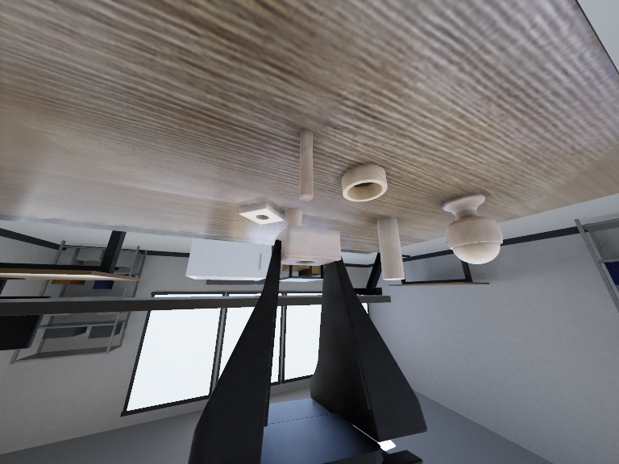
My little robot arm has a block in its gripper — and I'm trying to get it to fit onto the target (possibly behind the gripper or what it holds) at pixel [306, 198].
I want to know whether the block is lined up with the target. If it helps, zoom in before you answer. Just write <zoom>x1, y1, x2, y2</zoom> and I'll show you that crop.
<zoom>250, 170, 360, 280</zoom>
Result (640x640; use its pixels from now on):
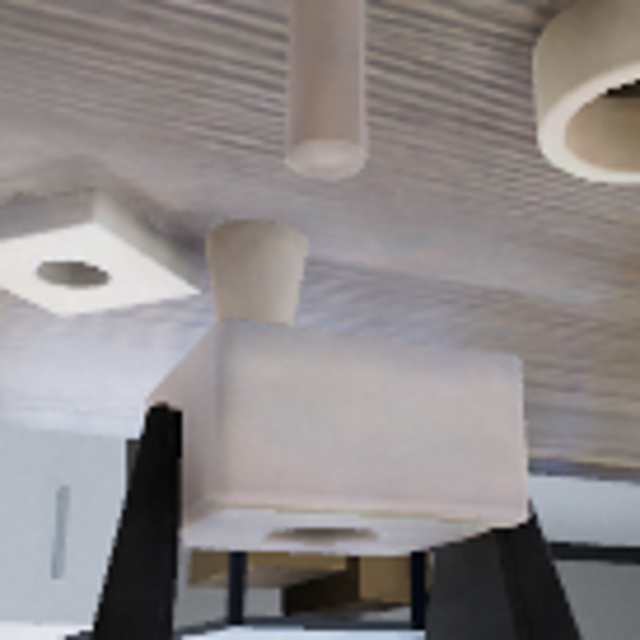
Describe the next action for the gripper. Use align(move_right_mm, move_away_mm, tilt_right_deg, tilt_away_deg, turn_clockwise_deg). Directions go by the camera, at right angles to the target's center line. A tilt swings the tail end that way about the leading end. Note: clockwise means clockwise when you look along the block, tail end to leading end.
align(0.1, 0.4, 0, -1, 0)
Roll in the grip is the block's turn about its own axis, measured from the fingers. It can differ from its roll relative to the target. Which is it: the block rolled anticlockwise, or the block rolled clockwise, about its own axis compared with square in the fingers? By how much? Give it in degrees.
clockwise, 9.8 degrees
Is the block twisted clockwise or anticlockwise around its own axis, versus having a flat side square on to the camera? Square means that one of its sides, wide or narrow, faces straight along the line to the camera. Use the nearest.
clockwise
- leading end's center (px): (324, 377)
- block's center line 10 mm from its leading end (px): (324, 476)
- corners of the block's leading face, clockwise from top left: (221, 315), (530, 354), (396, 421), (142, 397)
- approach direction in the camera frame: [0.00, -0.95, 0.31]
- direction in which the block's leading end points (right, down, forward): [-0.01, -0.96, 0.29]
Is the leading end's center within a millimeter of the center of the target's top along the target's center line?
no
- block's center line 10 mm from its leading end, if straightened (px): (323, 475)
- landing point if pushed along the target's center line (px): (325, 160)
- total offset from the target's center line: 0.000 m
